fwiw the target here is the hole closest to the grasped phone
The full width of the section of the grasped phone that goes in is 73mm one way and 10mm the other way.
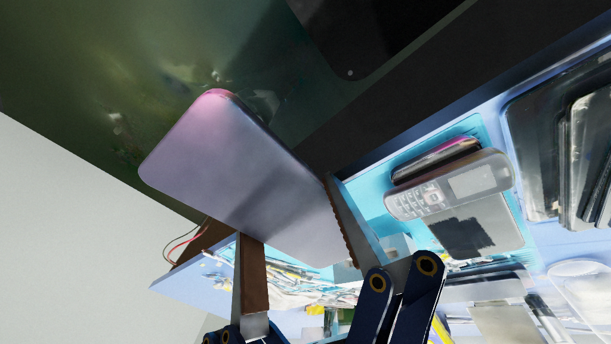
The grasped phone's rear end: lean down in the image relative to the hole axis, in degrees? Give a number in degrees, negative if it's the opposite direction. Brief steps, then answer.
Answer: Leading end at [347, 254]
50 mm back along its center line: [317, 233]
If it were straight, that would be at [314, 240]
The difference has a component of 7.8 px up in the image
At about 1.26 px/mm, that's 7.8 / 1.26 = 6.2 mm
Its rear end leans asin(6.2 / 50) = 7° that way, so its leading end points down in the image
=> -7
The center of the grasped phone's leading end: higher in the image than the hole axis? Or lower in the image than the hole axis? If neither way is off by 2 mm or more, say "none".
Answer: lower
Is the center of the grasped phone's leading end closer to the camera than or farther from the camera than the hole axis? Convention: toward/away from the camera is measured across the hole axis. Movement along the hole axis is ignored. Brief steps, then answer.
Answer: Leading end at [347, 254], hole at [368, 258]
Gap along the axis ≈ 70.2 mm
Pushed straight in, it lands at [379, 267]
Its miss has a component of 13.4 px closer to the camera
Scale that way ≈ 0.81 px/mm
Offset = 13.4 / 0.81 = 16.5 mm
=> closer
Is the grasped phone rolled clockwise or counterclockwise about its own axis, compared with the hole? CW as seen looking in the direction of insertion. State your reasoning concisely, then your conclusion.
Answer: Across its leading end, its midline runs from [321, 264] to [376, 241]
Matched to the hole, that would run from [321, 259] to [378, 247]
So it's rolled about 9° counterclockwise
=> counterclockwise
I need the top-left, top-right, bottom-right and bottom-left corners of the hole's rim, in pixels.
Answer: [343, 259], [395, 246], [398, 256], [344, 268]
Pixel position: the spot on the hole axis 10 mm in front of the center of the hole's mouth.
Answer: [364, 256]
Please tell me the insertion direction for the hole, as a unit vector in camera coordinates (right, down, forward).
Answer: [0.69, 0.48, 0.55]
